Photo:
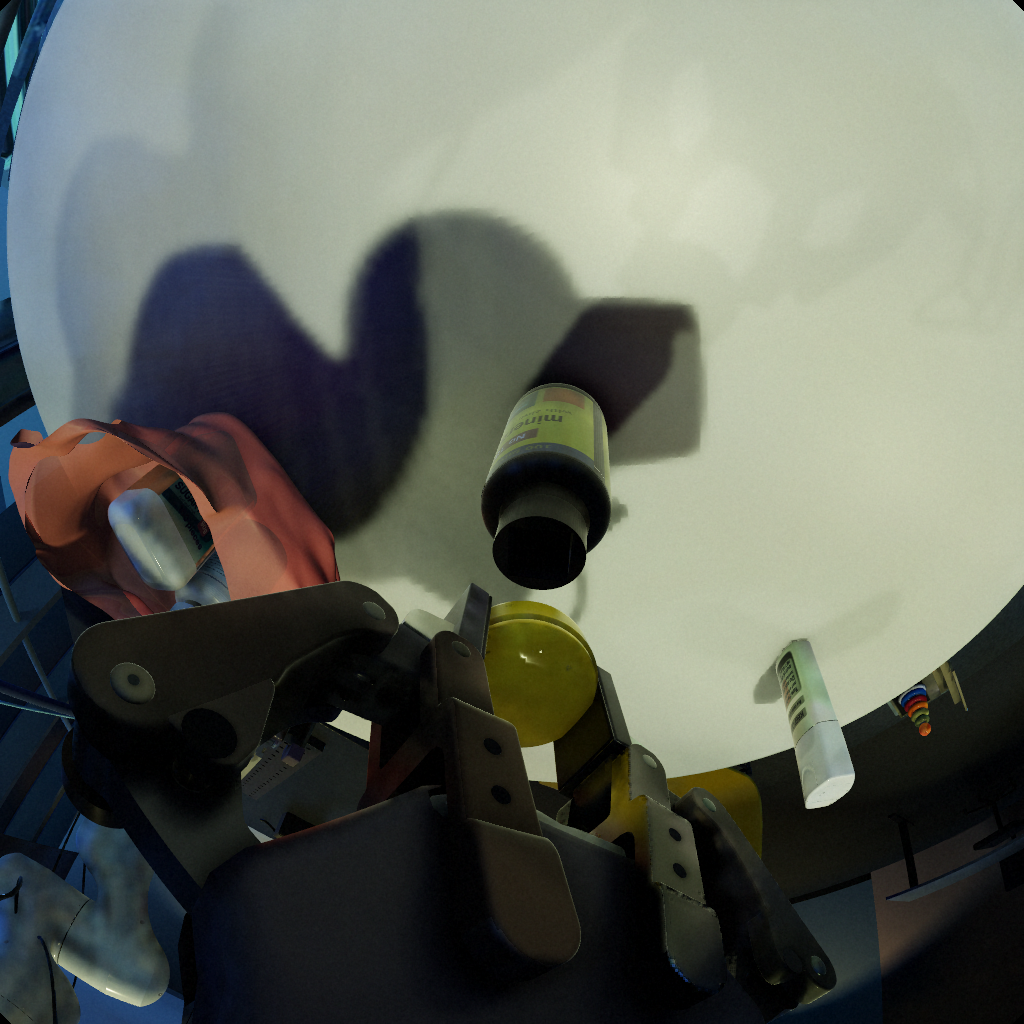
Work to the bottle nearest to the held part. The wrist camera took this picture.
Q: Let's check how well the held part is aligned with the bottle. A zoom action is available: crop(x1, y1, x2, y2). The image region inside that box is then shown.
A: crop(280, 450, 660, 830)
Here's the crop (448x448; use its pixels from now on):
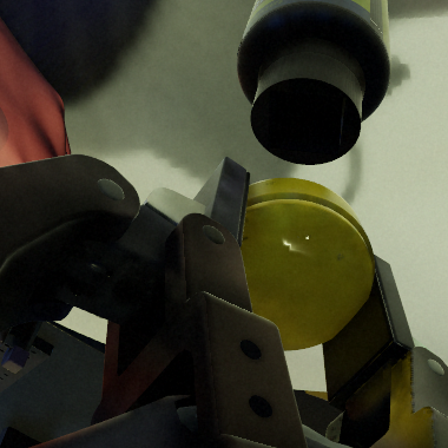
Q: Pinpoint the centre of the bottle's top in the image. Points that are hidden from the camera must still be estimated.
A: (305, 124)
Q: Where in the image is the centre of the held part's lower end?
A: (284, 253)
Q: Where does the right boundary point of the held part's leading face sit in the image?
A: (364, 261)
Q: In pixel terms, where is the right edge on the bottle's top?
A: (360, 132)
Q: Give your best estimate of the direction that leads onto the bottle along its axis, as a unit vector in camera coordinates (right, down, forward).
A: [0.14, -0.55, 0.82]
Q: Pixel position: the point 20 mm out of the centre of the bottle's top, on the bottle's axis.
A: (297, 172)
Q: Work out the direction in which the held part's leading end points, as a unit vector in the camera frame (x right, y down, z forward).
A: [-0.01, -0.17, 0.99]
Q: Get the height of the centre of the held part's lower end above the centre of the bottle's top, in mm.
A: 39.2
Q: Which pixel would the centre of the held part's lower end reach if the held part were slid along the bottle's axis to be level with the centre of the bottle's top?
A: (302, 149)
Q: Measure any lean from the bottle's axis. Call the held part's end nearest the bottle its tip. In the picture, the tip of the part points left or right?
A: left
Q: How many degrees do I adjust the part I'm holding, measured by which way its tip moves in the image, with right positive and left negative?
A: 6°
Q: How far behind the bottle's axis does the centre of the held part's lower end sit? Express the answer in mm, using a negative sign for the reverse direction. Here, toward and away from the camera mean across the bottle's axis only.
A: 9.6
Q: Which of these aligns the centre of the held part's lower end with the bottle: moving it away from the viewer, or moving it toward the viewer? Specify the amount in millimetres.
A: 9.6 mm toward
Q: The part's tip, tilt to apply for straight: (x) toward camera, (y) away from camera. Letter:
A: x
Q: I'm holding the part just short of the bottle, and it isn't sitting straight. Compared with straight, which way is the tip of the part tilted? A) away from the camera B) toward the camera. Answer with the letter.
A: A
